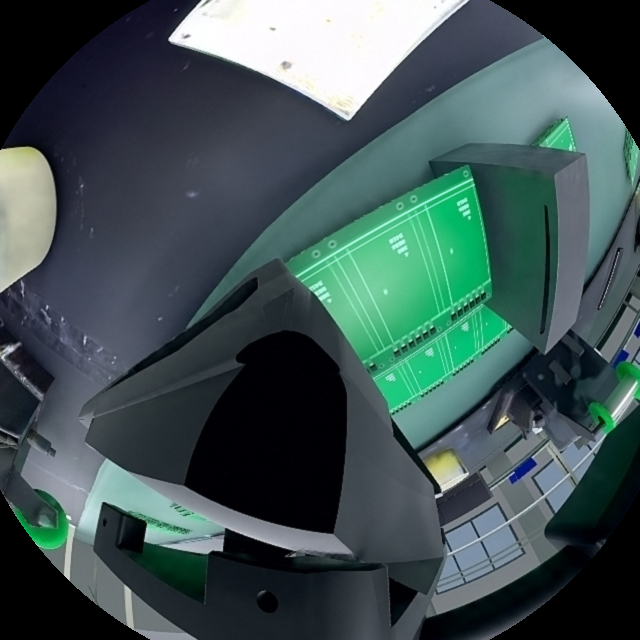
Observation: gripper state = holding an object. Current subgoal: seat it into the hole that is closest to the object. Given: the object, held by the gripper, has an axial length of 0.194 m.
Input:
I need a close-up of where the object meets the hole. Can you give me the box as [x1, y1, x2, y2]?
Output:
[280, 90, 620, 430]
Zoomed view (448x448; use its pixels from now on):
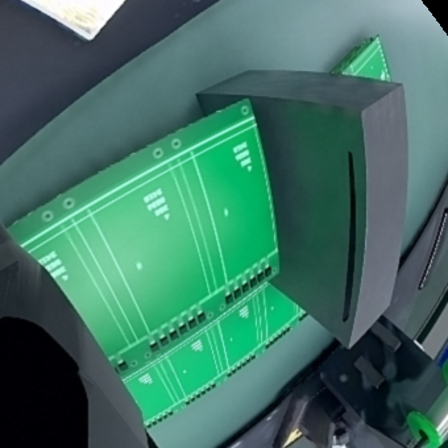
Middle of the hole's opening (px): [351, 252]
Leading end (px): [270, 196]
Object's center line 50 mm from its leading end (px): [173, 257]
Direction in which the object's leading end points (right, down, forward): [0.85, -0.51, -0.10]
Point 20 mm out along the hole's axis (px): [321, 280]
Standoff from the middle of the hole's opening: 0.0110 m
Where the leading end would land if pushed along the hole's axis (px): [287, 185]

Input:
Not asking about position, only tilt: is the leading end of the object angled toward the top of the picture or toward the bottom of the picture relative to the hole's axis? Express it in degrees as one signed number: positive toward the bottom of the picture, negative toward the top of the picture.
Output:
1

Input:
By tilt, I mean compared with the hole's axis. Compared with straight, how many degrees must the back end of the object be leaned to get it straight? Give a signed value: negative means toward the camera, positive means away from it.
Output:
+2°

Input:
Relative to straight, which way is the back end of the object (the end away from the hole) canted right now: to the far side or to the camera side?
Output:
Camera side

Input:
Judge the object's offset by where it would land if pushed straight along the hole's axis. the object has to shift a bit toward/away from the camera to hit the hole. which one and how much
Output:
toward, 9.6 mm
